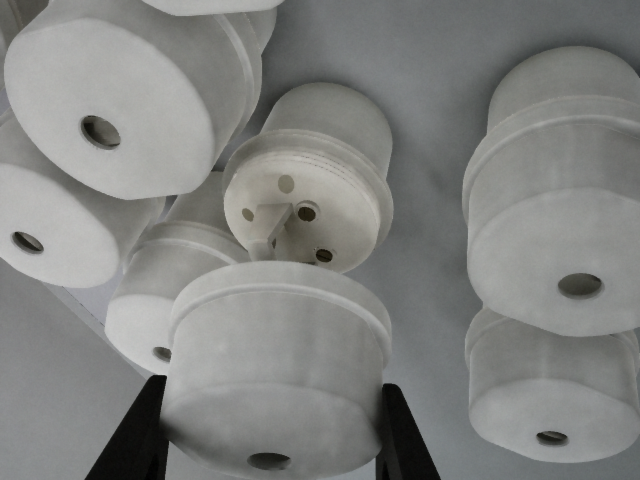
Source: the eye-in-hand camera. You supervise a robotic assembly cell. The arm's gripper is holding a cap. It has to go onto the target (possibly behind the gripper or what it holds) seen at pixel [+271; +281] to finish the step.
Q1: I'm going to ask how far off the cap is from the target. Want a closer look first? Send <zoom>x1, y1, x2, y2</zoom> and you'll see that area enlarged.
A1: <zoom>110, 100, 490, 480</zoom>
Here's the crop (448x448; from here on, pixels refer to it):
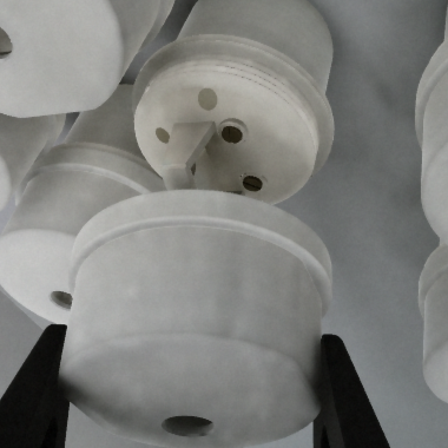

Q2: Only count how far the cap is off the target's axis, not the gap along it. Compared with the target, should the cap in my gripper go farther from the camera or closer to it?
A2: It should go farther from the camera.

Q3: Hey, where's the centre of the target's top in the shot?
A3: [189, 213]

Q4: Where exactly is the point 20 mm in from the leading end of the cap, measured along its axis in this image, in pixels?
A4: [194, 364]

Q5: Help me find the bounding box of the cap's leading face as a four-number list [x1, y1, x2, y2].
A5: [73, 188, 331, 331]

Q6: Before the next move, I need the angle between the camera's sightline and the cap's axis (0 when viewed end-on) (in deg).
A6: 57
